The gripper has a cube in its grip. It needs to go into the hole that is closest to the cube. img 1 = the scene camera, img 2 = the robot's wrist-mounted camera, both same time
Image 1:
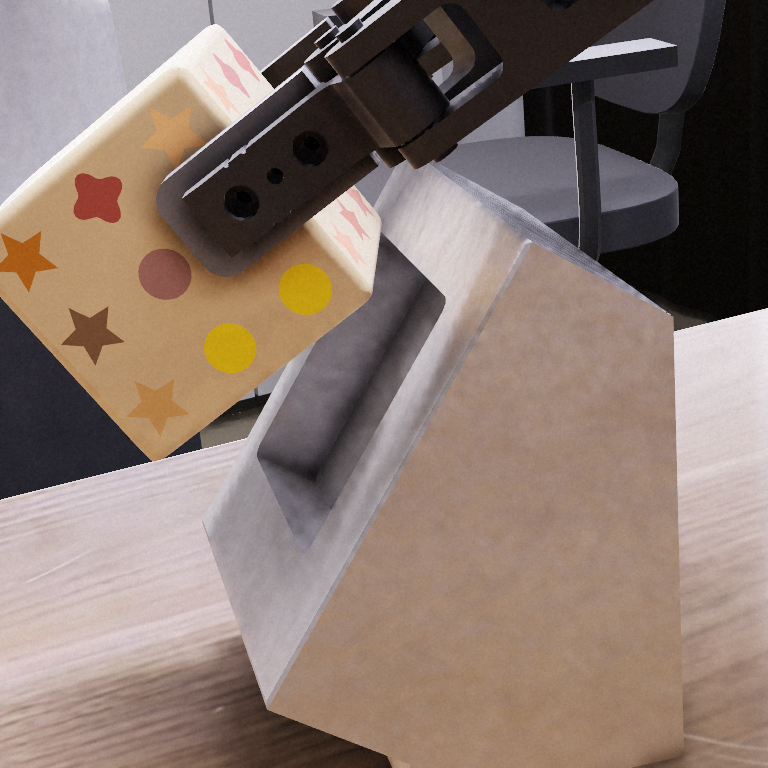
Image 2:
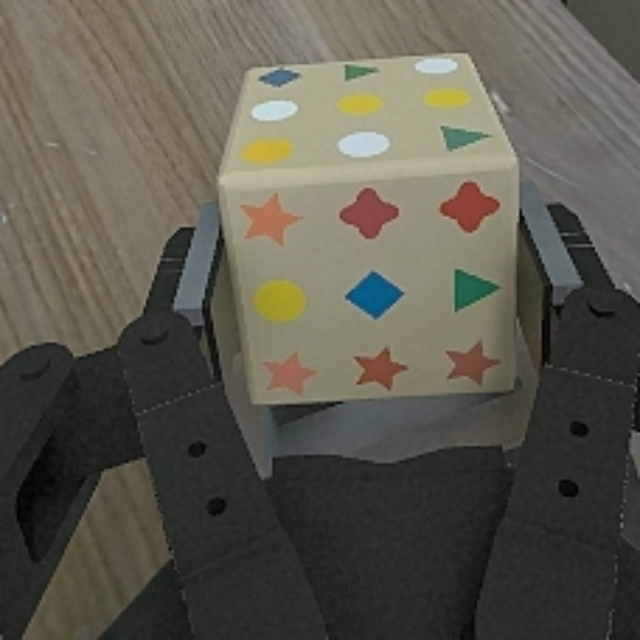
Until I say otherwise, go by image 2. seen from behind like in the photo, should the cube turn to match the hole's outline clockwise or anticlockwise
anticlockwise
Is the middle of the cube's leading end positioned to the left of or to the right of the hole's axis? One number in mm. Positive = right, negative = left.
5
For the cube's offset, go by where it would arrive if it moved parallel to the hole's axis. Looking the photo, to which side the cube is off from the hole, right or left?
Right
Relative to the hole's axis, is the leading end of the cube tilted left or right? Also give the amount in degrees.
Left, 10°
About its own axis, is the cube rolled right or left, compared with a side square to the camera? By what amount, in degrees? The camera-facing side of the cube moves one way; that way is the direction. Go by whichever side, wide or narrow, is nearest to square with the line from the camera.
0°
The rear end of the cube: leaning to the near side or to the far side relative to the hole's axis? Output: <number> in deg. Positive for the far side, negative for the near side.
-22
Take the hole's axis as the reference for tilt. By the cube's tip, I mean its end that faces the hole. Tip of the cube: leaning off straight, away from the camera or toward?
Away
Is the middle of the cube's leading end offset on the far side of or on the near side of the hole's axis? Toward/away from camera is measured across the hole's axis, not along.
Near side
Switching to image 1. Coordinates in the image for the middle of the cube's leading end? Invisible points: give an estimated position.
(276, 339)
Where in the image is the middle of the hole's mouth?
(343, 383)
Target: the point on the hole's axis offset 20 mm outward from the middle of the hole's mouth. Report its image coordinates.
(261, 344)
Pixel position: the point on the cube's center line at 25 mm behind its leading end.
(198, 249)
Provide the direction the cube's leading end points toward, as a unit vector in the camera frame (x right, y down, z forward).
[0.63, 0.74, 0.24]
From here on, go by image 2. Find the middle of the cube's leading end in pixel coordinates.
(375, 314)
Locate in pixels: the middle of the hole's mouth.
(375, 380)
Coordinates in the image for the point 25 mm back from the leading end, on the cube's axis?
(369, 229)
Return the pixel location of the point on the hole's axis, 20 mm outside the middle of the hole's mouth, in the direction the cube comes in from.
(351, 304)
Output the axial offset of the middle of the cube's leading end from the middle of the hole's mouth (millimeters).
16 mm
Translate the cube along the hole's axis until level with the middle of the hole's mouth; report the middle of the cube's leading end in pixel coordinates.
(394, 376)
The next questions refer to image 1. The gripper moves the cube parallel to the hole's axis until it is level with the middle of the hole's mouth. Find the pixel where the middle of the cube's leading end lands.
(342, 370)
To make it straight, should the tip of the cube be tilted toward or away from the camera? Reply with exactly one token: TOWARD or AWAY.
AWAY
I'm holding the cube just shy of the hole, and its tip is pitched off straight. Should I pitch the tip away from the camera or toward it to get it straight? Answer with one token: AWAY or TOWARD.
AWAY
